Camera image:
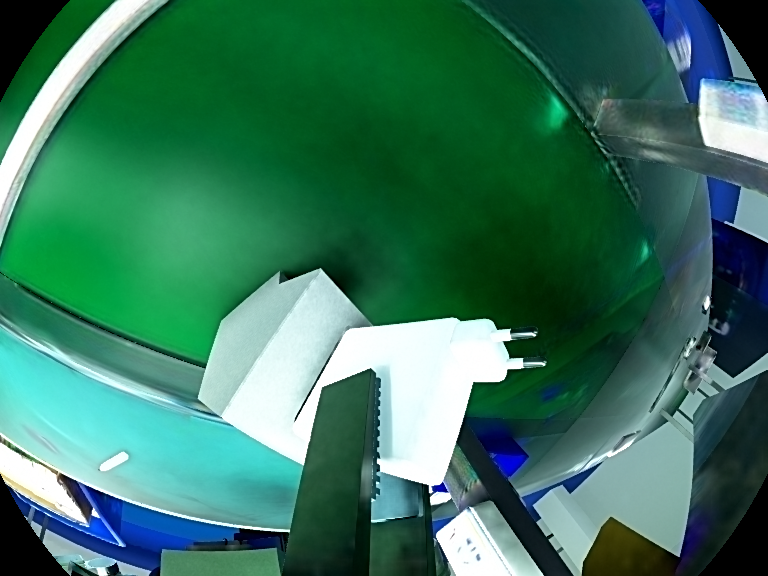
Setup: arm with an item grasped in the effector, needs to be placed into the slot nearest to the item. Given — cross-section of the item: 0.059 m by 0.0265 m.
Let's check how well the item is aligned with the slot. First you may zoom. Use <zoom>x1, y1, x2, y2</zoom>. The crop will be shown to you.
<zoom>270, 146, 700, 576</zoom>
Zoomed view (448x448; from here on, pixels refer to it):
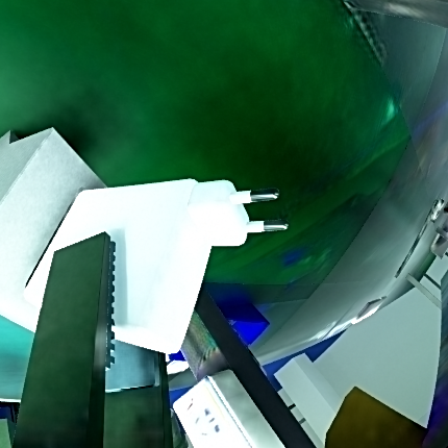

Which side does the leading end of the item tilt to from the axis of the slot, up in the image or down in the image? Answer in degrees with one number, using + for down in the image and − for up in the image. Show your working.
Leading end at [69, 254]
50 mm back along its center line: [158, 263]
If it were straight, that would be at [157, 264]
The difference has a component of 0.7 px up in the image
At about 2.74 px/mm, that's 0.7 / 2.74 = 0.3 mm
Its tail end leans asin(0.3 / 50) = 0° that way
So: 0

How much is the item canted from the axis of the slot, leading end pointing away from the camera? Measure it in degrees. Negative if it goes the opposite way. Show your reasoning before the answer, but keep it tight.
If it were straight, the item would be seen about 39° from end-on
It's seen about 40° from end-on
Its tail end leans 40 - 39 = 1° away from the camera, so its leading end points toward the camera
So: -1

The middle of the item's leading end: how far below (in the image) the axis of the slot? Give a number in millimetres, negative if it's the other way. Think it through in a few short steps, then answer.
Leading end at [69, 254], slot at [72, 249]
Gap along the axis ≈ 4.7 mm
Pushed straight in, it lands at [63, 253]
Its miss has a component of 5.3 px down in the image
Scale that way ≈ 2.02 px/mm
Offset = 5.3 / 2.02 = 2.6 mm
So: 2.6

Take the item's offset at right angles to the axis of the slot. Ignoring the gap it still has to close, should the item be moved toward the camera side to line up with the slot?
No

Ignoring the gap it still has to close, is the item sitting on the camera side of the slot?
Yes
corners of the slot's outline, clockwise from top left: [81, 184], [112, 215], [65, 314], [22, 289]
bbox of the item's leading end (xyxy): [20, 190, 108, 318]
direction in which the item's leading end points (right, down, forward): [-0.75, 0.16, 0.64]
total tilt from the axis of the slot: 1°
